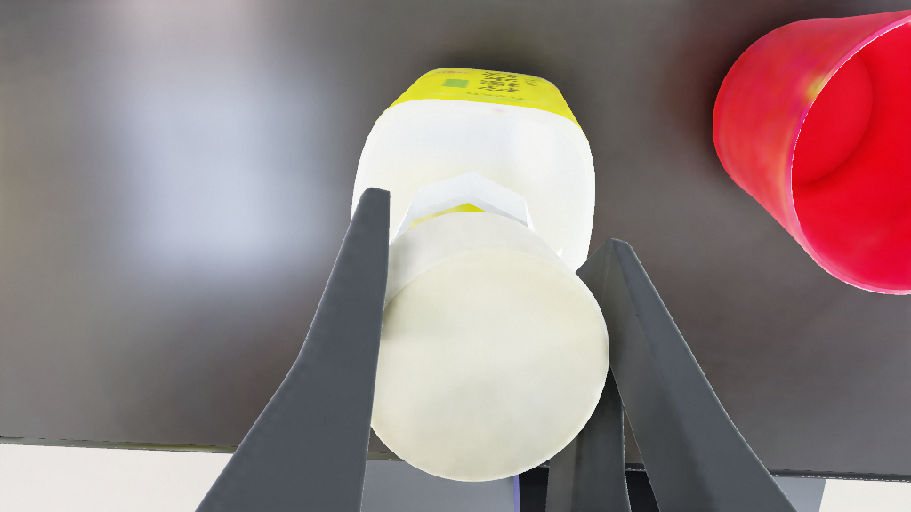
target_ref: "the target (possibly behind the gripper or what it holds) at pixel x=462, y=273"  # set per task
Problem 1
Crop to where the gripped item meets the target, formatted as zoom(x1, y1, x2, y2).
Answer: zoom(250, 120, 620, 490)
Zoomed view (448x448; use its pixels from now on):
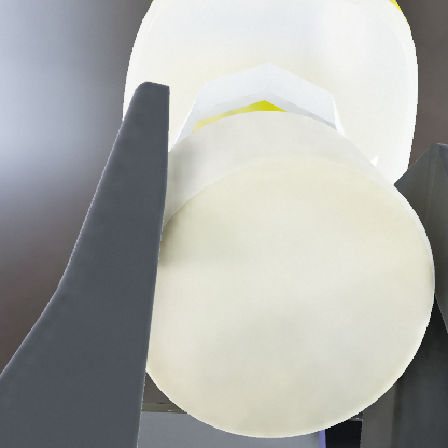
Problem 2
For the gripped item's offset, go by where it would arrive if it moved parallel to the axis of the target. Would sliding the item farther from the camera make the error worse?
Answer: Yes
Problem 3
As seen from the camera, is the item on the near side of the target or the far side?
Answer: far
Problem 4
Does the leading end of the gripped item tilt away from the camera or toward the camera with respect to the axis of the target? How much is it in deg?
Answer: 5° away
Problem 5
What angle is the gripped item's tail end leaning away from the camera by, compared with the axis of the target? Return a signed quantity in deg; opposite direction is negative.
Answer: -5
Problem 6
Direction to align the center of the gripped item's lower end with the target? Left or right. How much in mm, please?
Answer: 1.4 mm left
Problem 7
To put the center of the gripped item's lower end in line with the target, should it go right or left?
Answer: left
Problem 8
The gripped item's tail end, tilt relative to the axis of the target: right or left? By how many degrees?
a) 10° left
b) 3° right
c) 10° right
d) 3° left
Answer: c
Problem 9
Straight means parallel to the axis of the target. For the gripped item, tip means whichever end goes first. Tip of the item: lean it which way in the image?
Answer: Right
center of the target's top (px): (256, 185)
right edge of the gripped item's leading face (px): (388, 245)
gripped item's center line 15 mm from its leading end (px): (280, 285)
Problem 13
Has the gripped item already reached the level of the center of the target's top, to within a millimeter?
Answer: no
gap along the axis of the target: 14.1 mm
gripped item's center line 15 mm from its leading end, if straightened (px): (255, 292)
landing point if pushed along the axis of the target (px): (265, 198)
